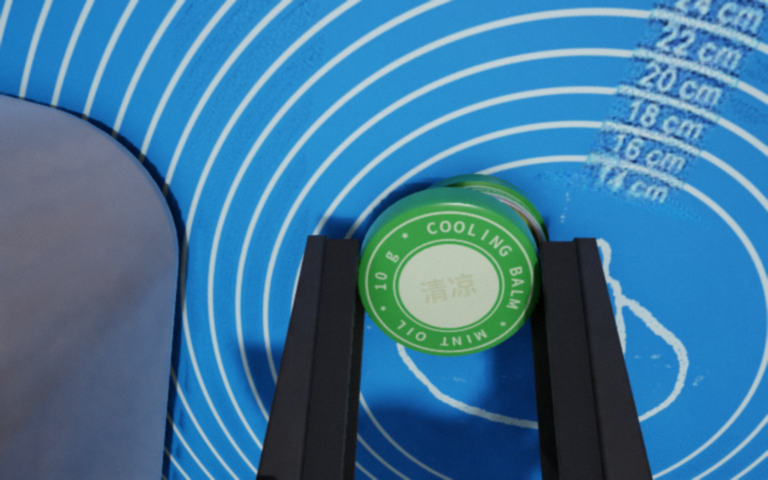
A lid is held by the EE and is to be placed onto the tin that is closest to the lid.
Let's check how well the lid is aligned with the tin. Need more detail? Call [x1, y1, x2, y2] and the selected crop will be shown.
[260, 110, 570, 420]
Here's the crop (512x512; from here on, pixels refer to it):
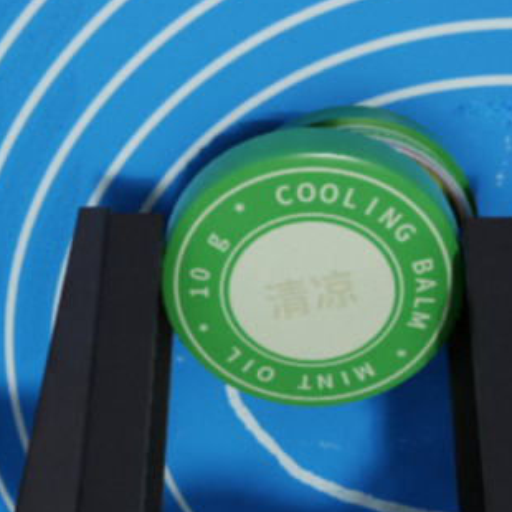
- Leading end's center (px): [309, 262]
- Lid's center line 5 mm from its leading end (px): [310, 279]

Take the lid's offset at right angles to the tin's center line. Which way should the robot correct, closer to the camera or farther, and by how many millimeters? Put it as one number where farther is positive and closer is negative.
+4 mm

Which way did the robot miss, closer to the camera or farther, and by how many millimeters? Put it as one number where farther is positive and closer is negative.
-4 mm
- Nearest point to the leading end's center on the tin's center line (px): [355, 283]

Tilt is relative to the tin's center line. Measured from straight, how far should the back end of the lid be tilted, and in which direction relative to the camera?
4°, toward the camera

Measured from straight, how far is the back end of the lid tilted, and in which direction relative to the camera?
4°, away from the camera
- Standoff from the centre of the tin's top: 11 mm
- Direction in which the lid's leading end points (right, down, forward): [0.08, -0.47, 0.88]
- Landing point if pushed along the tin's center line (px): [309, 232]
